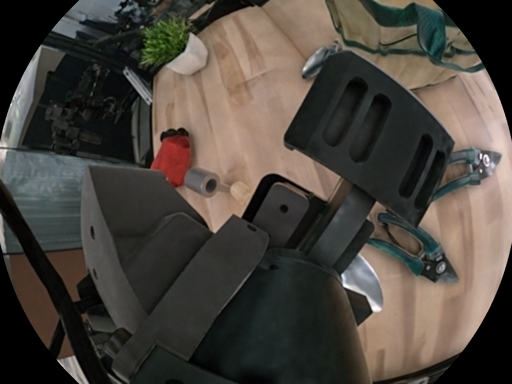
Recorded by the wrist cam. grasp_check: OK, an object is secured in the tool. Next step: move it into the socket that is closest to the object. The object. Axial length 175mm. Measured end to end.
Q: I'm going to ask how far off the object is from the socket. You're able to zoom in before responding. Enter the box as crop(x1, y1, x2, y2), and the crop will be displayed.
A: crop(170, 110, 270, 210)
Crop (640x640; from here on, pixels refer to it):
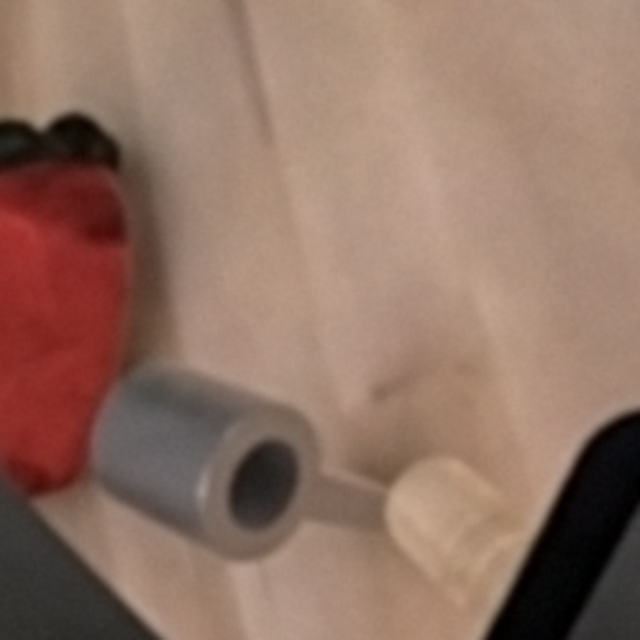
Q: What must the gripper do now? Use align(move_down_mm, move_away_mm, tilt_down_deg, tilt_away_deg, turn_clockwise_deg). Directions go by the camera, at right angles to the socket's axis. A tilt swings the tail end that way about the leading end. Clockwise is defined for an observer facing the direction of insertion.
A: align(9.2, -1.2, -15, 11, 0)
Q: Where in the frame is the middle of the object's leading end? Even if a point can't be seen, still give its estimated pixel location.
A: x=419, y=493
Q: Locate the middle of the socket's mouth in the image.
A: x=264, y=485
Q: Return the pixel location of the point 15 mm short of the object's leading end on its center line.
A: x=471, y=540
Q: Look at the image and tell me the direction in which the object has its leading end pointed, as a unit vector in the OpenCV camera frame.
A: [-0.62, -0.51, 0.60]
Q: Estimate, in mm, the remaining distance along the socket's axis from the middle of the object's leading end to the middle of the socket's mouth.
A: 30.4 mm
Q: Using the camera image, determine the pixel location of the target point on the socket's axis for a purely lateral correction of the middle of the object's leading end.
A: x=393, y=543
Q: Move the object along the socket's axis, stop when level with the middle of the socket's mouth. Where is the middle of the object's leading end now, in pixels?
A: x=289, y=439
